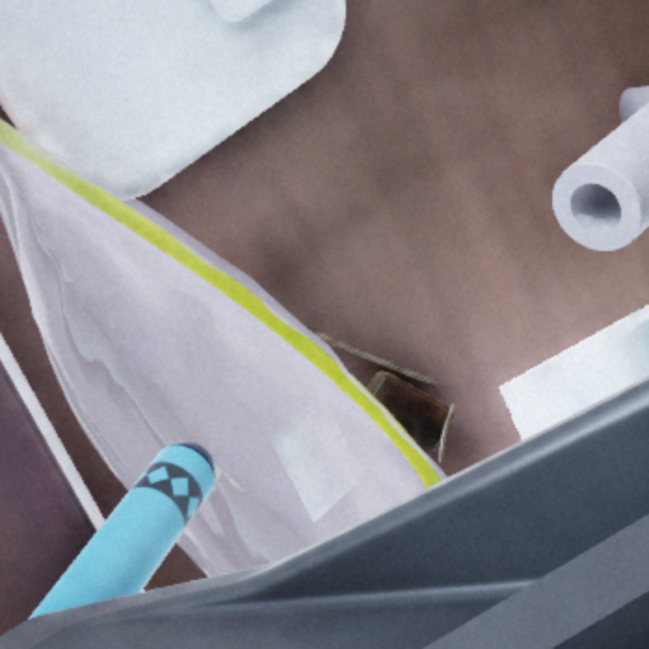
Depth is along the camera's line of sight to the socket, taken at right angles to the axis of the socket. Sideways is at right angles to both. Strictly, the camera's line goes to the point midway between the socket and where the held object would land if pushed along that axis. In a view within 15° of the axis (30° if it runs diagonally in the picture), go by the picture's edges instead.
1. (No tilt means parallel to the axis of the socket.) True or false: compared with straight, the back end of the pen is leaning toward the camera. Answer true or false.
true

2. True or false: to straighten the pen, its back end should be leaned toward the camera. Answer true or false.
false

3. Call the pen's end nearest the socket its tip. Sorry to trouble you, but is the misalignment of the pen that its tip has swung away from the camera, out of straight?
Yes

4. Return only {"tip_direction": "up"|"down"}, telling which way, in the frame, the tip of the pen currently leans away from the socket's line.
{"tip_direction": "up"}

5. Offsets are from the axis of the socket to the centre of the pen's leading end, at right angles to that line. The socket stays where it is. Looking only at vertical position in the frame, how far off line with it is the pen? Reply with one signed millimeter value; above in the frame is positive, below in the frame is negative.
+9 mm
